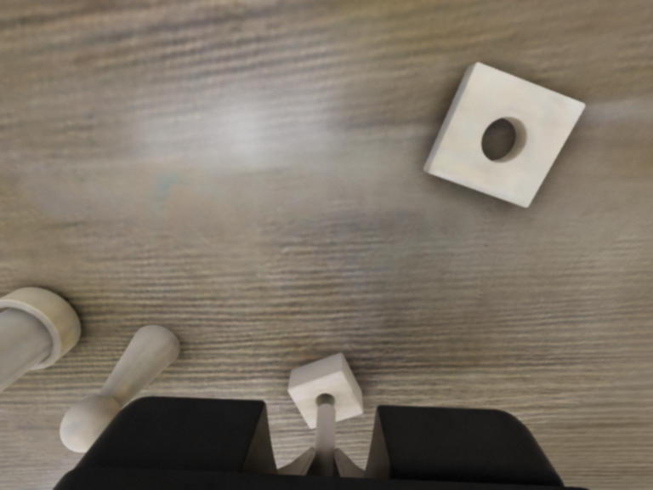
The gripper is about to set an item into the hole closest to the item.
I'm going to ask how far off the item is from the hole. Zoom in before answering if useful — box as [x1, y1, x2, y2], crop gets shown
[280, 350, 400, 470]
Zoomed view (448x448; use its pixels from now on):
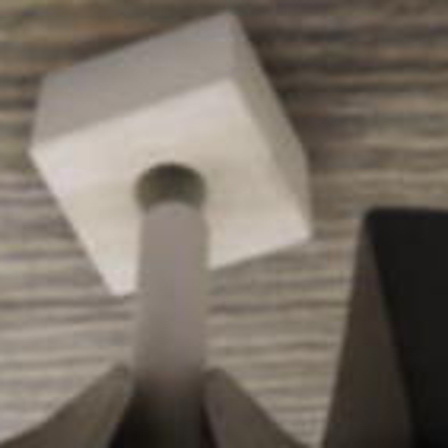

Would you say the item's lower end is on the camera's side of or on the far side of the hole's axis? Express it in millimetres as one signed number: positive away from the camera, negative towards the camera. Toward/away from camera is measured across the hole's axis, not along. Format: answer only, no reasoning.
-3.0

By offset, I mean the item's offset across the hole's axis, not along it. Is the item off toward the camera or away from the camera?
toward the camera

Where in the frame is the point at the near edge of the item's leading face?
[175, 198]

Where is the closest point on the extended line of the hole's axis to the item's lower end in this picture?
[169, 242]

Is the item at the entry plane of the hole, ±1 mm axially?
no

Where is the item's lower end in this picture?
[174, 224]

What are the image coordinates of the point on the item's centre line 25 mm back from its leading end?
[166, 409]

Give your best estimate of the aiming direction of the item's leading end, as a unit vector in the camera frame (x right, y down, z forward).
[0.04, -0.35, 0.94]

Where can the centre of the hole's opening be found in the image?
[171, 194]

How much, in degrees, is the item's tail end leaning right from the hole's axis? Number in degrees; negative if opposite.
0

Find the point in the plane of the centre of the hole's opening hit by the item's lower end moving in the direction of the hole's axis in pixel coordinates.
[176, 177]

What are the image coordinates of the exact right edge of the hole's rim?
[208, 196]

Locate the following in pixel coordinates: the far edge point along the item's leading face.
[173, 251]
